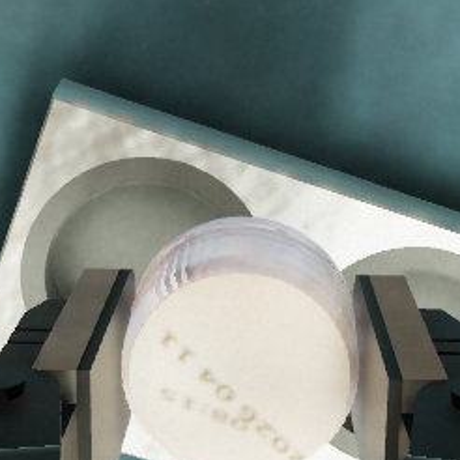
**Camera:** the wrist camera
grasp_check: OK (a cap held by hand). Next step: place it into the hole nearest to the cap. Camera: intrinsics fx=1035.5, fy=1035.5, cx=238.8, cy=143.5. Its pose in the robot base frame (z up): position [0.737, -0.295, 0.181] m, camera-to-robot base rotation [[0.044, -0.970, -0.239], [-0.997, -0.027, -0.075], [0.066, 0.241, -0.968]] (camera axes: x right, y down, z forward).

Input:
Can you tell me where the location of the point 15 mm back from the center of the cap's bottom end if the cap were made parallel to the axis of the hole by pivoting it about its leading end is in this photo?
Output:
(250, 367)
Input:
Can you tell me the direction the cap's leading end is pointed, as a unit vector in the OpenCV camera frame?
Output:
[0.02, -0.22, 0.98]
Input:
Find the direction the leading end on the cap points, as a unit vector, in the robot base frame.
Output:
[-0.02, -0.09, -1.00]
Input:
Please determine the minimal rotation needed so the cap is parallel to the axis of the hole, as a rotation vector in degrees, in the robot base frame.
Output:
[5, -1, 0]
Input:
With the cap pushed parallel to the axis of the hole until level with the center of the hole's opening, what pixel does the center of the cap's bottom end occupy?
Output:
(233, 268)
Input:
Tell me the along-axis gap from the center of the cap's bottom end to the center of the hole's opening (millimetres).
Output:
22.4 mm
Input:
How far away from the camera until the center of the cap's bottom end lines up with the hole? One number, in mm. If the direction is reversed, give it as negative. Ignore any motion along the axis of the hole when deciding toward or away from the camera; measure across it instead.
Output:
+0.6
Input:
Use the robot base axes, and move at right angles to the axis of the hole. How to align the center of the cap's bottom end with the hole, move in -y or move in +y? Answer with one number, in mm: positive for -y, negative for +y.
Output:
-14.9
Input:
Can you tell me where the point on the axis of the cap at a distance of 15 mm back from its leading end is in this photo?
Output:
(241, 365)
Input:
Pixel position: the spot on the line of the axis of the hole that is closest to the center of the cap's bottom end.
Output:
(142, 332)
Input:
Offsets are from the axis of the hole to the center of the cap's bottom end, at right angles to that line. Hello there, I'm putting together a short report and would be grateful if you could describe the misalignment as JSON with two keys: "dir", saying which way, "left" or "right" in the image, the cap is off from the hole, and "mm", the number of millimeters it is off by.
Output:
{"dir": "right", "mm": 15.0}
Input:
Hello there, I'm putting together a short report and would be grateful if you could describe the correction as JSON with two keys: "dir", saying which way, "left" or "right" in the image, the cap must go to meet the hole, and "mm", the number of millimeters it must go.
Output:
{"dir": "left", "mm": 15.0}
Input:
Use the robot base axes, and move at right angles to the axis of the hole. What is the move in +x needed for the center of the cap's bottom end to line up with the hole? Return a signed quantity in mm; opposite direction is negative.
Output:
-1.9
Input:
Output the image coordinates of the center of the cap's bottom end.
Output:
(243, 322)
